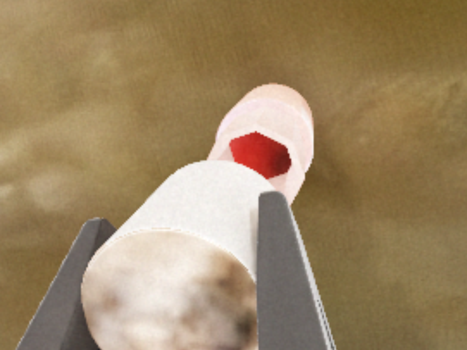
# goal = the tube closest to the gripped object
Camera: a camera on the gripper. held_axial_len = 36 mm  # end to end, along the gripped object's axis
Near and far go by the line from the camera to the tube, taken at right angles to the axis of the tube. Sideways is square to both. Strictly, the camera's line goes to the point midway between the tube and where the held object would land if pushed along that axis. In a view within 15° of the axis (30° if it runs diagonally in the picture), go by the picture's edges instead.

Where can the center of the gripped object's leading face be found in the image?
[219, 225]
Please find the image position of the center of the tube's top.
[253, 174]
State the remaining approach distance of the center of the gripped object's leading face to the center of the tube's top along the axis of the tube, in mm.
Can't tell exactly from nearly end-on: about 5 to 19 mm. A look from the side would help.
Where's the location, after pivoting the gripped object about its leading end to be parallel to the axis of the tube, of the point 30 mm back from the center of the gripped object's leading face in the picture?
[189, 286]
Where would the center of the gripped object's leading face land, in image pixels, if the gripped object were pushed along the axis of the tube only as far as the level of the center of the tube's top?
[227, 207]
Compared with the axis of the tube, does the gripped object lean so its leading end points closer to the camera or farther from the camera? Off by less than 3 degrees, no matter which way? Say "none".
Closer
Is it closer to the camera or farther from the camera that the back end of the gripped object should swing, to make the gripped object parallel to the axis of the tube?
Closer
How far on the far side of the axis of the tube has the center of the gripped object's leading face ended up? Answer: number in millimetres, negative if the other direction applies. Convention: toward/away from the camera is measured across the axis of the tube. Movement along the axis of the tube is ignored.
8.7
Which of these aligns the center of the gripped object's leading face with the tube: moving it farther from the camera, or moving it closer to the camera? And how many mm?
Closer, 8.7 mm
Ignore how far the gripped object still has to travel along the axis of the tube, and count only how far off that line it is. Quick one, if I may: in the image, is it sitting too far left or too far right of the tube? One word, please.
left
